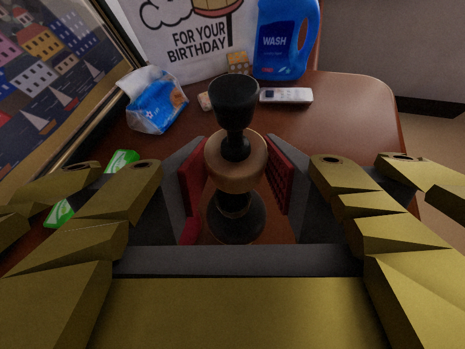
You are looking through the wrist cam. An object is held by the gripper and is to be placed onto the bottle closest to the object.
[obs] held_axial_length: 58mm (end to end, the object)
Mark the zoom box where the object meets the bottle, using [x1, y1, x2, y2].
[100, 50, 330, 280]
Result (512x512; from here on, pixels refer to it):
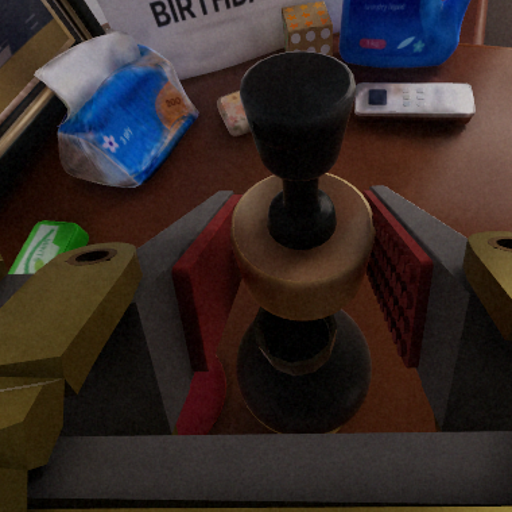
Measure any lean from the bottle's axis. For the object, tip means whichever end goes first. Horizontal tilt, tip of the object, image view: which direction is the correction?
Right
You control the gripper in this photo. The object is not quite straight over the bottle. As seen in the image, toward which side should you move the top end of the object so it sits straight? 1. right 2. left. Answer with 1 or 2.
2
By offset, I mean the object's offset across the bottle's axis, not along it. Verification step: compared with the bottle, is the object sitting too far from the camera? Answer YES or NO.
YES
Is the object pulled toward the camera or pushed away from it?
pushed
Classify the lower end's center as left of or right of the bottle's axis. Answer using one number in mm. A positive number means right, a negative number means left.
5.9
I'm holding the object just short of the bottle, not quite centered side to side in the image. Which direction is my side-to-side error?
Rightward.
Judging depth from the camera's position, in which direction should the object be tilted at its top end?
Toward the camera's position
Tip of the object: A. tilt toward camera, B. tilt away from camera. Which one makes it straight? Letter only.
B
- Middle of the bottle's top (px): [294, 324]
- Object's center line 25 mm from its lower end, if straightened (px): [298, 217]
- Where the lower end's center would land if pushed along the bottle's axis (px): [307, 304]
